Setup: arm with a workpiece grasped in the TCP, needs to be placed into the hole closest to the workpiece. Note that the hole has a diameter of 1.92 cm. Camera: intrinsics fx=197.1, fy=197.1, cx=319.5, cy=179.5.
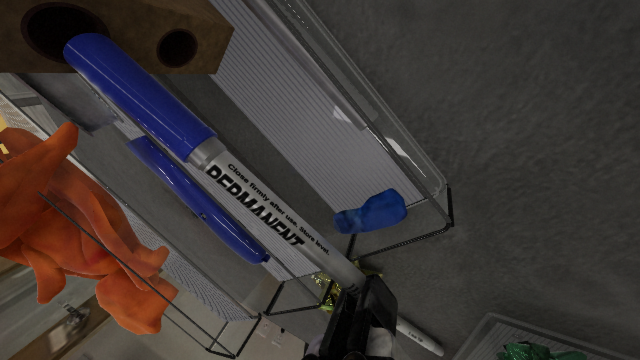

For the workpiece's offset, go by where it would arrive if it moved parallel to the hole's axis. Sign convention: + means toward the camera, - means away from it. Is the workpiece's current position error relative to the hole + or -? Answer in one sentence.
The error is -.
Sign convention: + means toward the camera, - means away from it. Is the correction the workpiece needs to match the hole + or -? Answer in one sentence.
The correction is +.
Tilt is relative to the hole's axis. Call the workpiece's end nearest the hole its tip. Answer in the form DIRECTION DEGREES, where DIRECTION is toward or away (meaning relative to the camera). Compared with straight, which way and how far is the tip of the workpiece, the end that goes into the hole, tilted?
toward 8.6
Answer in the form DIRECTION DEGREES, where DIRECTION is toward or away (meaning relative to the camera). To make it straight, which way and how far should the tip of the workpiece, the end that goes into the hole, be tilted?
away 8.6
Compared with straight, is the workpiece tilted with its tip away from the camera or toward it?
It's tilted with its tip toward the camera.
